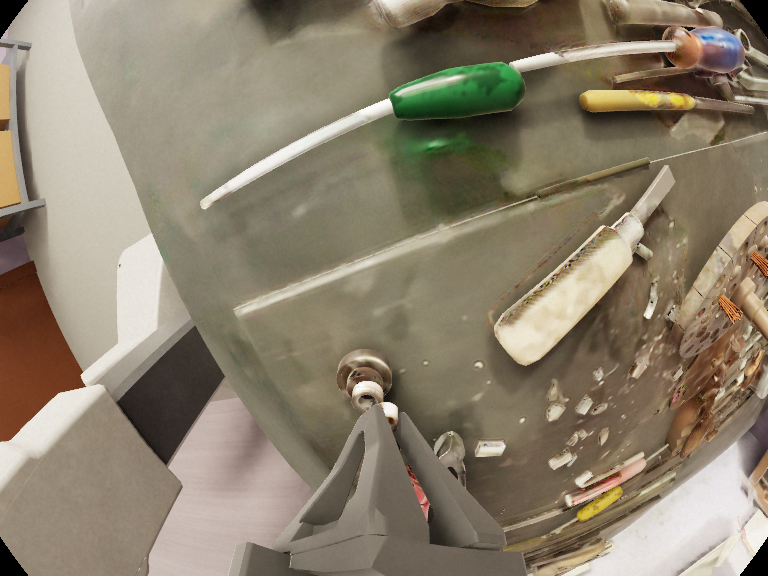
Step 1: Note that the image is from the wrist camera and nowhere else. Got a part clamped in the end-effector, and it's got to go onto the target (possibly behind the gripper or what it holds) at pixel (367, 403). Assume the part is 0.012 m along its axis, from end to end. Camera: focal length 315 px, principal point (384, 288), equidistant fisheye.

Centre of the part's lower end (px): (386, 408)
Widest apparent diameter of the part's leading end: 23 px
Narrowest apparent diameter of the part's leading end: 14 px
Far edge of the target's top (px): (366, 415)
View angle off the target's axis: 41 degrees
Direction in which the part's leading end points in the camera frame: [0.06, -0.50, 0.86]
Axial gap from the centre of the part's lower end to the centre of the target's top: 4 mm
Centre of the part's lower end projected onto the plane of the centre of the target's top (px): (386, 403)
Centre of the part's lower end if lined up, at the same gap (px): (366, 408)
